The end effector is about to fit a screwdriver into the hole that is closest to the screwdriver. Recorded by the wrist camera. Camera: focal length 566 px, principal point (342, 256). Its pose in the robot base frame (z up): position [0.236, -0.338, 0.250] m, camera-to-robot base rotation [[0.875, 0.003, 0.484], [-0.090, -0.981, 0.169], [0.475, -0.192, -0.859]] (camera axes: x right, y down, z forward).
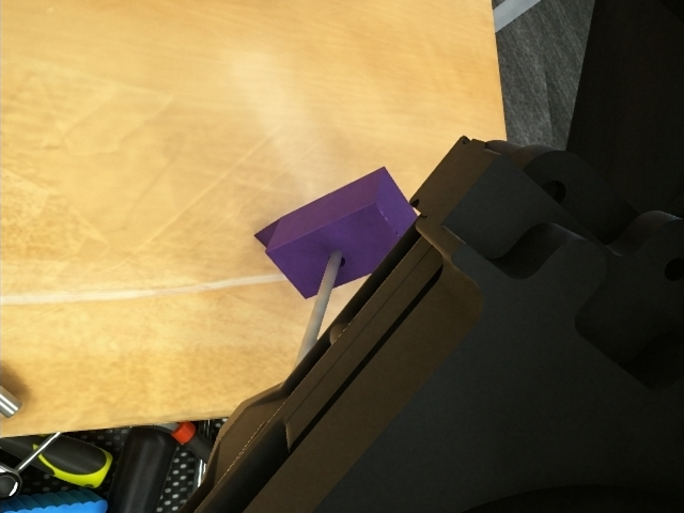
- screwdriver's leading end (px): (337, 252)
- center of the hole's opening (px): (336, 260)
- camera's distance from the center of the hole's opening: 23.9 cm
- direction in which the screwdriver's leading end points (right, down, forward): [0.18, -0.60, 0.78]
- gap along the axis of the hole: 3 mm
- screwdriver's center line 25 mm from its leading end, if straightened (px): (324, 293)
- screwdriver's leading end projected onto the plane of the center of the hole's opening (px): (338, 248)
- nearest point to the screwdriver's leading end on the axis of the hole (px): (335, 265)
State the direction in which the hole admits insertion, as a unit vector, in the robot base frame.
[0.53, 0.72, -0.45]
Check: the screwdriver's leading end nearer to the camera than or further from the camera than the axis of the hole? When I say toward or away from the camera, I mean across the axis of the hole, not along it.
nearer
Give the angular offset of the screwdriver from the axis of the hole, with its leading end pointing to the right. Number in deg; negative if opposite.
0
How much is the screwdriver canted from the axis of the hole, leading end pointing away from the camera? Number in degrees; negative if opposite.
1
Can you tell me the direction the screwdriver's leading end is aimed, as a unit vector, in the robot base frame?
[0.53, 0.71, -0.47]
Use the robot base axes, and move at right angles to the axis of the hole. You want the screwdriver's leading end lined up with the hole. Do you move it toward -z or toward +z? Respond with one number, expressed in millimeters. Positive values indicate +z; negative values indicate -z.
-5
